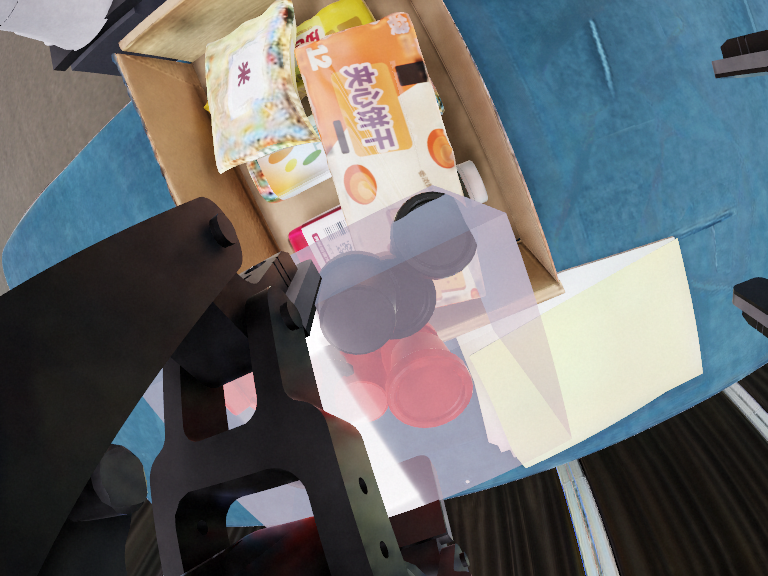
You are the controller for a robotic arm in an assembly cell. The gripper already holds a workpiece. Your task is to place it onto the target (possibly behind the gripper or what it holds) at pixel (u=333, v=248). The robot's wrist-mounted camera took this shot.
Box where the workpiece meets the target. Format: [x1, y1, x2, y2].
[200, 70, 590, 460]
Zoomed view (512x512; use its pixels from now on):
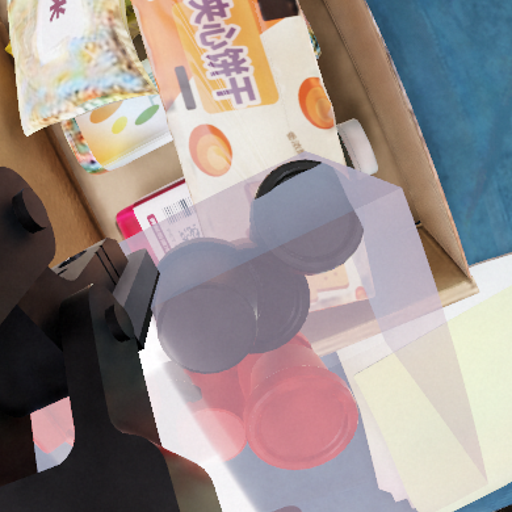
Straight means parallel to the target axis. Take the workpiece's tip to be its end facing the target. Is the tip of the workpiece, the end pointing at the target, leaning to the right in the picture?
No
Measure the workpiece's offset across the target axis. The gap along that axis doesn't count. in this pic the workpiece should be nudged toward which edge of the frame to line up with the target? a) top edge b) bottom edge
b
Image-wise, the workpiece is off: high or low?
High
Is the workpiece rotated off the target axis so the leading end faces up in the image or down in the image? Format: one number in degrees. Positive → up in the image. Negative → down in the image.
-1
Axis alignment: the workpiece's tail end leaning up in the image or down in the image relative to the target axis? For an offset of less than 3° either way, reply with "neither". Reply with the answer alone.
neither
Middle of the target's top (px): x=174, y=234
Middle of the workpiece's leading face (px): x=212, y=317
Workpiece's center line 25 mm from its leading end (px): x=214, y=349
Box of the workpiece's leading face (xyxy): [31, 150, 384, 450]
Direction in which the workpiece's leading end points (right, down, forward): [-0.07, -0.33, 0.94]
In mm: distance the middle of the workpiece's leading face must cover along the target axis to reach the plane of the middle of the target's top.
Unclear from this far: about 130 to 165 mm. A closer look would help.
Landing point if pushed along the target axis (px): x=252, y=219
